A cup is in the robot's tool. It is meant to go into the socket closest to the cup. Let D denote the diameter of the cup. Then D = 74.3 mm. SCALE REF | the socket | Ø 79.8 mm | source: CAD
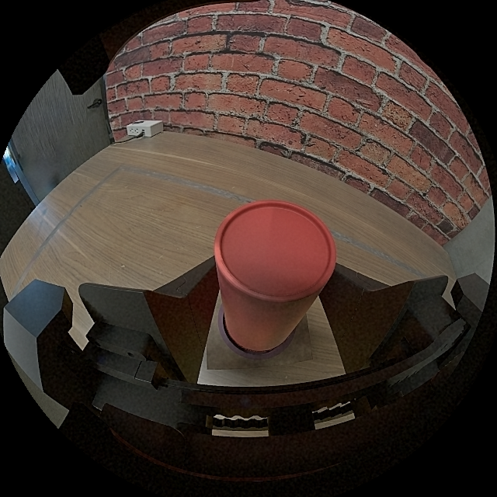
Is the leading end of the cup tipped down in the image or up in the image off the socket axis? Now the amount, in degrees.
0 degrees
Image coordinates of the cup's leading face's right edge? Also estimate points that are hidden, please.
(293, 316)
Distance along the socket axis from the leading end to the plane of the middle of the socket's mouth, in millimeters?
Unclear from this far: probably 0 to 15 mm. A closer look would help.
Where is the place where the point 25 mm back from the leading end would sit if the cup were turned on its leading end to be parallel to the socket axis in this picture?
(265, 312)
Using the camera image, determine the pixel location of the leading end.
(259, 318)
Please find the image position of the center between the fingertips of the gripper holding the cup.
(265, 263)
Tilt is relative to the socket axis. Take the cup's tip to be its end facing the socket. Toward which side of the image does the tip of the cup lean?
Right
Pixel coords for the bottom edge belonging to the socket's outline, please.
(259, 355)
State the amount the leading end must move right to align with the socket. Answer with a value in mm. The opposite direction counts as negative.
0.7
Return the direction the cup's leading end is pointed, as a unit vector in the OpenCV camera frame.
[0.00, 0.57, 0.82]
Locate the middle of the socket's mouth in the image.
(258, 319)
